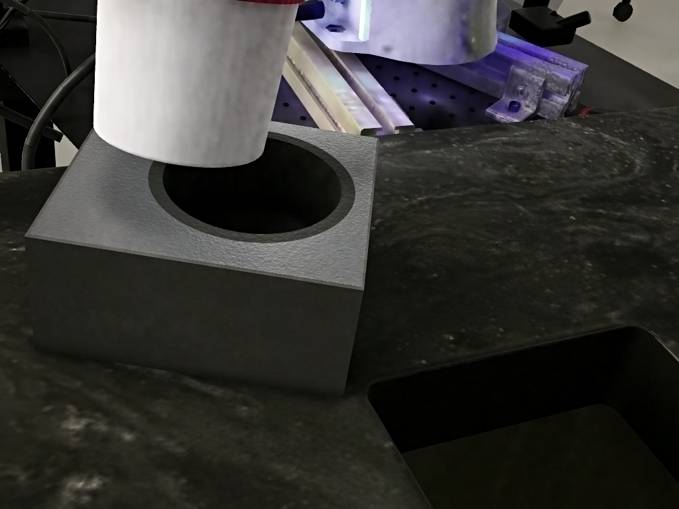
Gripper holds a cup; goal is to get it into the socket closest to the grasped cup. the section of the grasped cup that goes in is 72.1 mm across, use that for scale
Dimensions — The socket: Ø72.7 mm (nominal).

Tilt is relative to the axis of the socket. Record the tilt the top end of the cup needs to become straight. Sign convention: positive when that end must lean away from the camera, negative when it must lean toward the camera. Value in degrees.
-13°
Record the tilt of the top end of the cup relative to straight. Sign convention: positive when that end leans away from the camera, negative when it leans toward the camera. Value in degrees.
13°
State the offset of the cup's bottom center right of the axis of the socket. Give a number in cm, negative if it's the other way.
-3.1
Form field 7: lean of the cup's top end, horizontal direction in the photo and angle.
Right, 5°
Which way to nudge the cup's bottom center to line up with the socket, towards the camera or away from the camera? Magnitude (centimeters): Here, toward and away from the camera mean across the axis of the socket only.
1.0 cm towards
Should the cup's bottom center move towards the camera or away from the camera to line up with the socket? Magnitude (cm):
1.0 cm towards
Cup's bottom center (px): (179, 138)
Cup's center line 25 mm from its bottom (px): (188, 78)
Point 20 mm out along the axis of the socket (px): (257, 138)
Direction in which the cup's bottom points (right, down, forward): [-0.20, 0.90, 0.39]
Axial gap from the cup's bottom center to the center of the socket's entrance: 1.1 cm
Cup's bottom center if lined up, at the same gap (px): (255, 157)
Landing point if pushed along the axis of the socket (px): (179, 162)
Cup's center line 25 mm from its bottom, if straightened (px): (181, 82)
